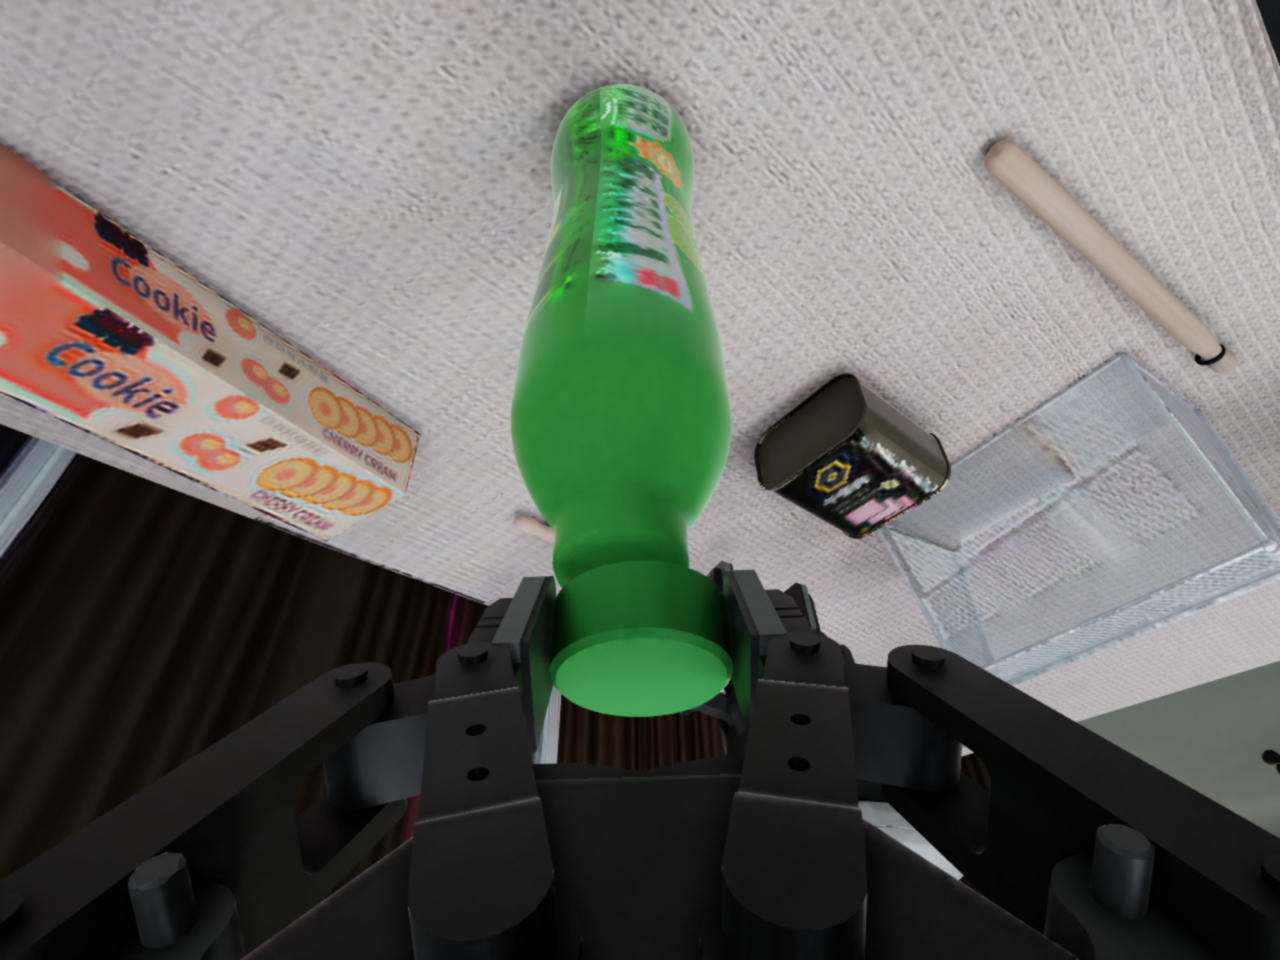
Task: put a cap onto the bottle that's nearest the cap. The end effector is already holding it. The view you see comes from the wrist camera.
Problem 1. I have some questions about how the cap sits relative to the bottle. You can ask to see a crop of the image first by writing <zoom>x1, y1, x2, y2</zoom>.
<zoom>490, 430, 790, 730</zoom>
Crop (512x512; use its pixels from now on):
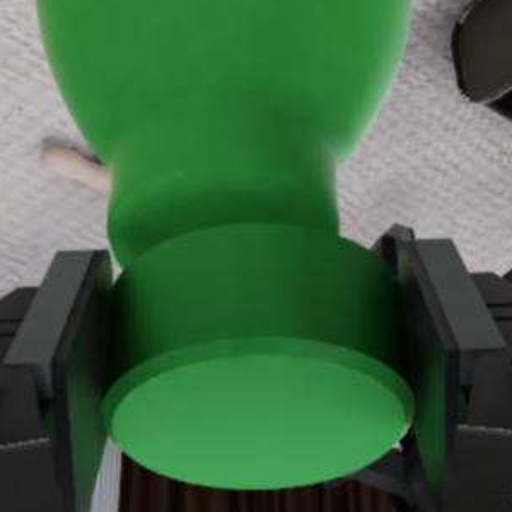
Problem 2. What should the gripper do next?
Shift the cap 4.5 mm to the left and 1.7 mm away from the viewer. Then push it straight on.
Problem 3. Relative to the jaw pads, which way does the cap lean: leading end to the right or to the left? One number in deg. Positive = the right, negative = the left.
0
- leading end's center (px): (256, 308)
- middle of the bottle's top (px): (223, 246)
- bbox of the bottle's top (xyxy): [108, 177, 337, 305]
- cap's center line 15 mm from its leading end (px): (258, 410)
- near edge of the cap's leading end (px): (257, 222)
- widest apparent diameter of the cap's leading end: 292 px
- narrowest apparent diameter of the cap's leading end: 157 px
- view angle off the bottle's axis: 56 degrees
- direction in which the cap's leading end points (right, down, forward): [-0.02, -0.74, 0.68]
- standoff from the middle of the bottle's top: 11.3 mm
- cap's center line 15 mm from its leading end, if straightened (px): (257, 411)
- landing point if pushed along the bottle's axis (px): (255, 239)
